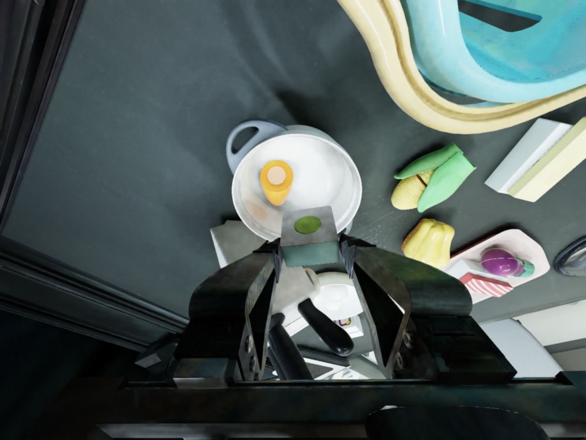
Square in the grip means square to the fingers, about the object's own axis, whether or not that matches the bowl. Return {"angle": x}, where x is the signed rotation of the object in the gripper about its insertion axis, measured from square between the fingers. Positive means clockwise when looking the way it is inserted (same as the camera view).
{"angle": -8}
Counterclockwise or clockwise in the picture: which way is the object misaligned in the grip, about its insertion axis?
counterclockwise
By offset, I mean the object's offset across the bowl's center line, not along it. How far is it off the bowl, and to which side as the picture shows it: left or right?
9 mm to the right
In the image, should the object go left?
Yes
